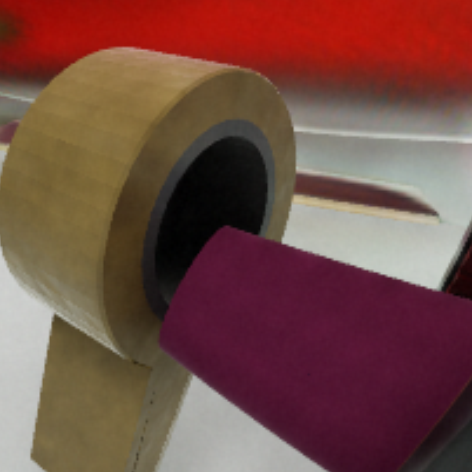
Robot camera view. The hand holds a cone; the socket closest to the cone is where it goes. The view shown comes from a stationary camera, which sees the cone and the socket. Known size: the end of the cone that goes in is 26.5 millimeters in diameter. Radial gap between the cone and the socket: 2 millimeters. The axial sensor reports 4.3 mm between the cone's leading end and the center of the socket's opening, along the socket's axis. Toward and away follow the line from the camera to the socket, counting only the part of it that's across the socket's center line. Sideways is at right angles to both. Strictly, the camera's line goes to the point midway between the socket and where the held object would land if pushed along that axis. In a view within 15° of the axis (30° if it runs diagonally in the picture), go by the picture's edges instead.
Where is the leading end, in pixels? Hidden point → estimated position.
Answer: [196, 288]

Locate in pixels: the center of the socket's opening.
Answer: [217, 226]

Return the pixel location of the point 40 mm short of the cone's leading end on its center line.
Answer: [432, 404]

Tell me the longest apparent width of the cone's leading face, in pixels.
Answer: 142 px

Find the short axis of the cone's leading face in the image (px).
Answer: 30 px

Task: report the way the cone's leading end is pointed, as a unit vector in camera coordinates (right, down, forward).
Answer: [-0.84, -0.38, 0.37]

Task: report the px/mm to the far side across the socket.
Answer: 3.1

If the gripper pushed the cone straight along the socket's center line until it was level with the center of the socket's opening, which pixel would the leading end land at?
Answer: [174, 278]

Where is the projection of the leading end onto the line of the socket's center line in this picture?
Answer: [238, 234]

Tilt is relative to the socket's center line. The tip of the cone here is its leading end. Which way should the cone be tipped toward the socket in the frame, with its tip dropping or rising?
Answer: dropping

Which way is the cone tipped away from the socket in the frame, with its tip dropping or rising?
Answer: rising

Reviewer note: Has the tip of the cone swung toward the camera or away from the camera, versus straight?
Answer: The tip has swung 18° toward the camera.

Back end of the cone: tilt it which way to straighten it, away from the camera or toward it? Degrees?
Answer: Toward the camera, 18°

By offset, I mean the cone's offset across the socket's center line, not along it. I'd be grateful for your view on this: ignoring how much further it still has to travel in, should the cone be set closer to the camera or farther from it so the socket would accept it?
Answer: farther

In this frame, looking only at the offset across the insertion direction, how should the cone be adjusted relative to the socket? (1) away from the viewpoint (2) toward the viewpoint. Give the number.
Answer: 1
